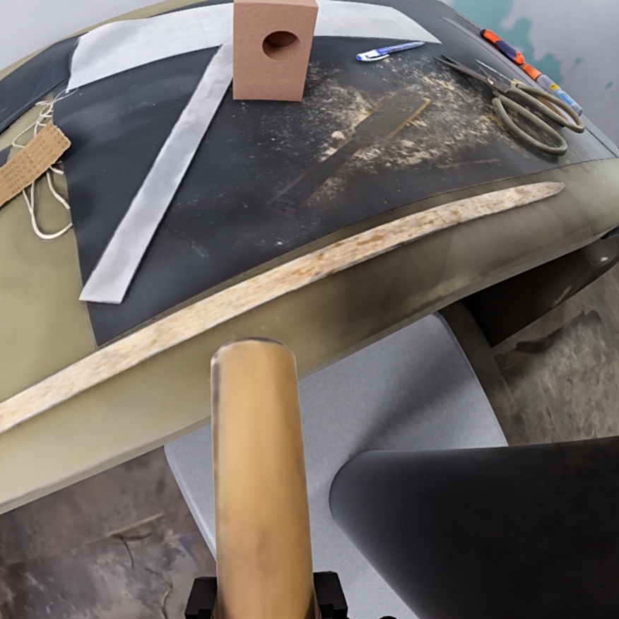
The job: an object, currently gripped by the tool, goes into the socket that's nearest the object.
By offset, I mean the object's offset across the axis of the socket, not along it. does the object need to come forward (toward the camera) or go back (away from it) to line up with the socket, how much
back, 11.8 mm
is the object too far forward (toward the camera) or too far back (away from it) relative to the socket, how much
too far forward, 11.8 mm
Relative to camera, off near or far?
Near
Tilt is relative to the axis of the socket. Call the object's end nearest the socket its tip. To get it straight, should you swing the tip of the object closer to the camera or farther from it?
closer
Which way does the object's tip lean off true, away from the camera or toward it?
Away
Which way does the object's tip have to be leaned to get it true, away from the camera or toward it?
Toward
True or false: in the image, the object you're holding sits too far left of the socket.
True
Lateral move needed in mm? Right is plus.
23.7 mm
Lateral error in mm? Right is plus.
-23.7 mm
